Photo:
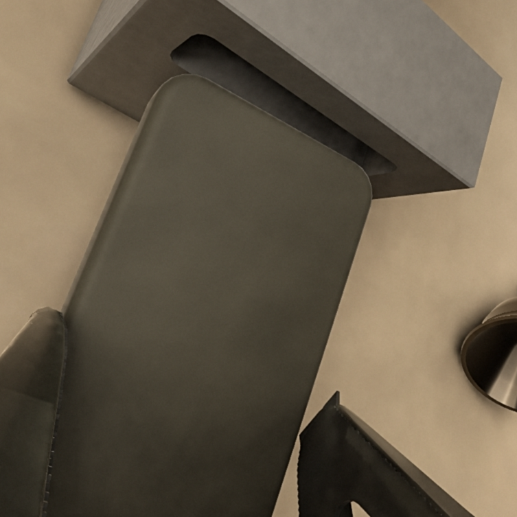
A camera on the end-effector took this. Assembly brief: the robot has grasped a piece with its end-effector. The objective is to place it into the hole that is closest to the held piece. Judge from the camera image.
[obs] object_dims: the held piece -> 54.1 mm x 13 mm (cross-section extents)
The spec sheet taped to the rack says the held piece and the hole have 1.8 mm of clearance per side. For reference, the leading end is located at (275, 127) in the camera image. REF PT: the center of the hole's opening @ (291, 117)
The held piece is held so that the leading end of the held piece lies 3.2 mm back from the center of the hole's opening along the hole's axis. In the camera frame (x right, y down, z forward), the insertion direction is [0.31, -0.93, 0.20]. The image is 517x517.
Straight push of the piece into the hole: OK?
Not yet. Roll the piece 8° clockwise, as seen from its tail end. Move the piece 2.6 mm right. Then push it straight in.
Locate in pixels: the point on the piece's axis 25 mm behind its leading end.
(238, 230)
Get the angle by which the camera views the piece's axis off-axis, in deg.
66
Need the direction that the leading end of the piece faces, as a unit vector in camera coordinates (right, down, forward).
[0.33, -0.93, 0.19]
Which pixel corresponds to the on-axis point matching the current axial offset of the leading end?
(287, 129)
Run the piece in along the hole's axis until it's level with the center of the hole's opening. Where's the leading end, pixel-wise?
(280, 114)
